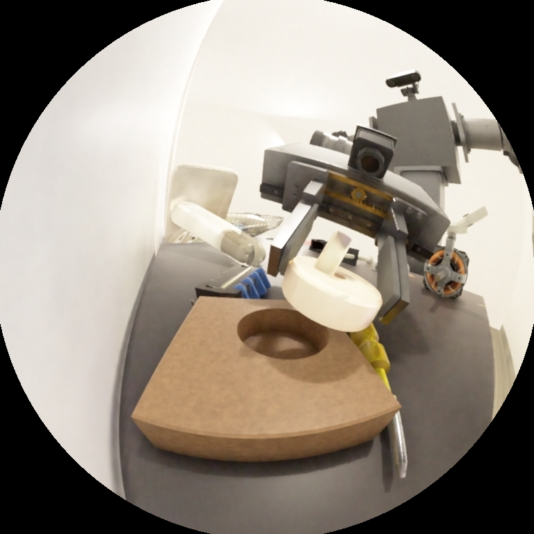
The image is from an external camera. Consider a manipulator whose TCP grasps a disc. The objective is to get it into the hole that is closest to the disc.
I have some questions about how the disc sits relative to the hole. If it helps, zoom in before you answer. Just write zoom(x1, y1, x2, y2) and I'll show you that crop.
zoom(210, 140, 510, 440)
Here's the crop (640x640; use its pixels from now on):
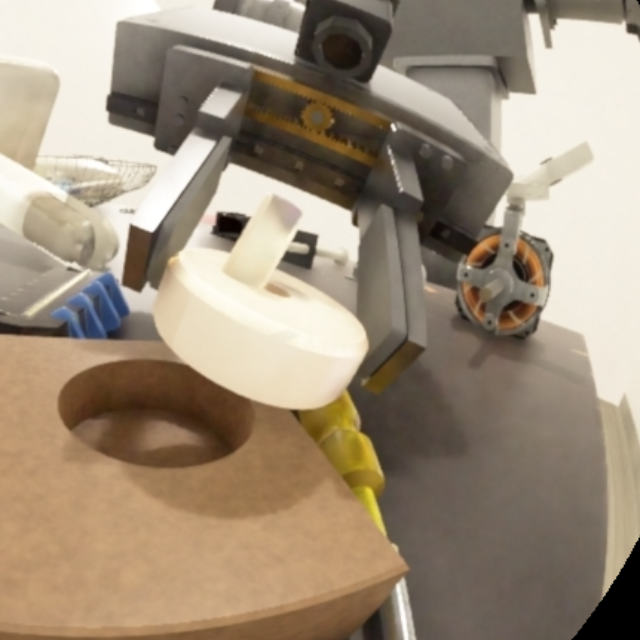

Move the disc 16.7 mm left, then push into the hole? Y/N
No. Tilt the disc's tail end 14° left and 2° away from the camera, pivoting on its bottom. Then make that move, and guide it straight in.

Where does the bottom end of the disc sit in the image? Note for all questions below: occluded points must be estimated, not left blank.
[249, 345]

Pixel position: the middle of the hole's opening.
[157, 402]

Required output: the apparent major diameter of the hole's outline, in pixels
199 px

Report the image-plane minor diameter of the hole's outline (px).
108 px

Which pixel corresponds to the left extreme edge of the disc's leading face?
[152, 308]

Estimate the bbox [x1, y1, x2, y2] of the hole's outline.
[57, 359, 255, 467]

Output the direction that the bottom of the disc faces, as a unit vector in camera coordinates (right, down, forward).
[-0.29, 0.90, 0.32]

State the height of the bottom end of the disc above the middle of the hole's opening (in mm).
16.4 mm

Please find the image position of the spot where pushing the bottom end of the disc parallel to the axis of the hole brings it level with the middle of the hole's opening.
[234, 415]

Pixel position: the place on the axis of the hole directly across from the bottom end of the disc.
[165, 333]
